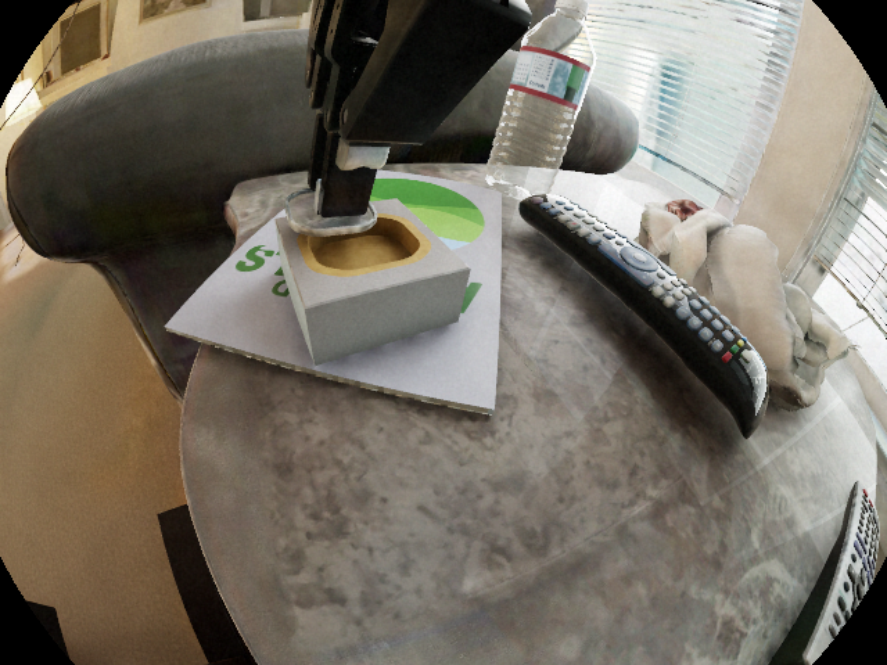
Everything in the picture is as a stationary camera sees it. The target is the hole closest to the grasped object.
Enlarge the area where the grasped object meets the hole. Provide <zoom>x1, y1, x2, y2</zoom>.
<zoom>210, 80, 480, 350</zoom>
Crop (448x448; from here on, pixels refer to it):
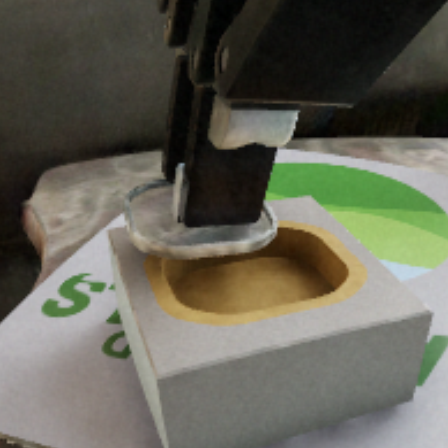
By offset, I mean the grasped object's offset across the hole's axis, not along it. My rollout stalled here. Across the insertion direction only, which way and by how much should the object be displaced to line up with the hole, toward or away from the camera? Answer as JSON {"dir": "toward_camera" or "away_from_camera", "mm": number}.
{"dir": "toward_camera", "mm": 14.6}
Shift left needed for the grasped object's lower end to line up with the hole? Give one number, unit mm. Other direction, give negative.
-14.3
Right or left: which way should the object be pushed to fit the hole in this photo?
It should be pushed to the right.
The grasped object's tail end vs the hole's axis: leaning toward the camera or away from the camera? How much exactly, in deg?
toward, 8.3 degrees
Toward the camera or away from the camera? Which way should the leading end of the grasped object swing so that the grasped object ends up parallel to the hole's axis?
toward
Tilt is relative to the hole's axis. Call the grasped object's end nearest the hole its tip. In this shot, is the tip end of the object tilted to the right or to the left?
It's tilted to the left.
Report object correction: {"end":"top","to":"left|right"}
{"end":"top","to":"left"}
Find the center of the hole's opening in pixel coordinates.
(254, 264)
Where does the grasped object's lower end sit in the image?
(198, 219)
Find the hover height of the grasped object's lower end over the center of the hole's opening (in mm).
6.4 mm
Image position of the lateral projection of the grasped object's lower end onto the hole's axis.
(254, 242)
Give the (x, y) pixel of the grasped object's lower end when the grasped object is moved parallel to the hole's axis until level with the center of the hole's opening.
(199, 240)
